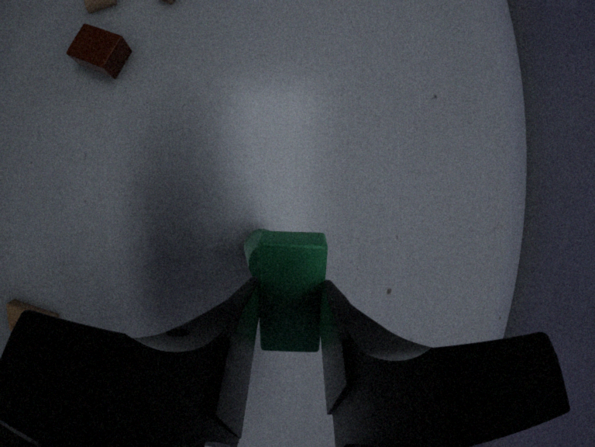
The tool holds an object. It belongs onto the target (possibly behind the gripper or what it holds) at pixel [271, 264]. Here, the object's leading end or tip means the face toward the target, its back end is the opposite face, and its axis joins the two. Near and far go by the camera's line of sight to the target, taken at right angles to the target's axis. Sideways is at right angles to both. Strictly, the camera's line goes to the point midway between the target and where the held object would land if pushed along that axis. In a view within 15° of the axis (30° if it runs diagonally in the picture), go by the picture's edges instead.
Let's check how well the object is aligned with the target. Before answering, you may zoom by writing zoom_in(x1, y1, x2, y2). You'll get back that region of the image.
zoom_in(230, 180, 410, 360)
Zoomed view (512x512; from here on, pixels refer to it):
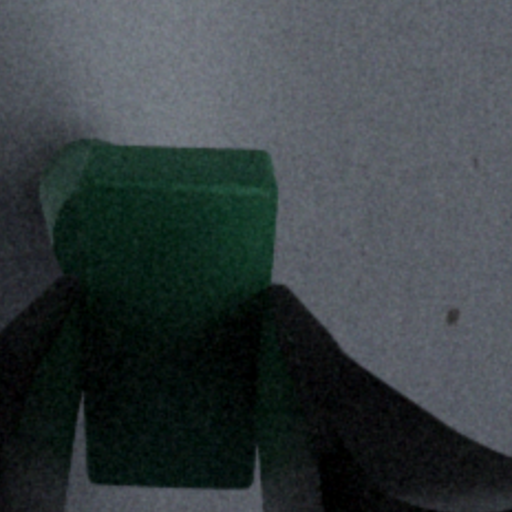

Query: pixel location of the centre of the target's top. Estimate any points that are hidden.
[118, 238]

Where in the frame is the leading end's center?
[175, 304]

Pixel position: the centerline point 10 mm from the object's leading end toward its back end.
[173, 334]

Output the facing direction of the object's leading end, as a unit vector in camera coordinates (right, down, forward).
[0.01, -0.33, 0.94]

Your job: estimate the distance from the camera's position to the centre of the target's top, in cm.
20.4 cm

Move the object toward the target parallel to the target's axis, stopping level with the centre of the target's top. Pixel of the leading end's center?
[128, 231]

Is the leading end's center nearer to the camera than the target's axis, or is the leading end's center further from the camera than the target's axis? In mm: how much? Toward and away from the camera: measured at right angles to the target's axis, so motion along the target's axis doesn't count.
Nearer, 0.2 mm

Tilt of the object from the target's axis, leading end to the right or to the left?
Right

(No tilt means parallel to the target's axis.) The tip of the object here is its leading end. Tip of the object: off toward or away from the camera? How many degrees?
Toward, 4°

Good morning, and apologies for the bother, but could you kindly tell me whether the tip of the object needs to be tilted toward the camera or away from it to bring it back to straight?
Away

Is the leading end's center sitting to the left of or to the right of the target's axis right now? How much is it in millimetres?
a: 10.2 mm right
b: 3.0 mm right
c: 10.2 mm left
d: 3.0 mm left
b
